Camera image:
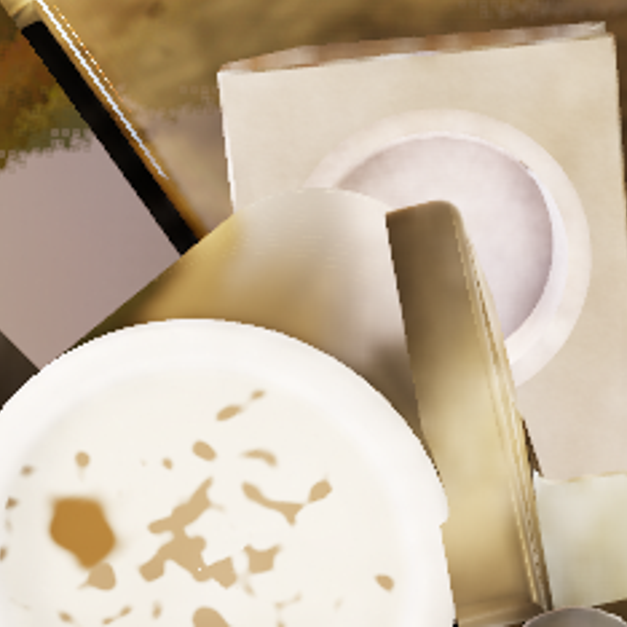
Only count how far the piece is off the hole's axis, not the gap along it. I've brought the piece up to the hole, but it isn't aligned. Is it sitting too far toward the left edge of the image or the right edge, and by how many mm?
The left edge, 18.6 mm
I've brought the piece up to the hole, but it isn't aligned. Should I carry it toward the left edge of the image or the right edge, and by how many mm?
The right edge, 18.6 mm
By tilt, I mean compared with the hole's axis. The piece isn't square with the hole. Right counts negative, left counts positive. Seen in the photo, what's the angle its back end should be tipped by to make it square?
-7.8°
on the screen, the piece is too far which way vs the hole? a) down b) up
a
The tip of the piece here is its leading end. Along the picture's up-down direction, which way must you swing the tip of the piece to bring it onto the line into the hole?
Upward
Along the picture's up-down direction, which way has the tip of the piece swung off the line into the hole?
Downward
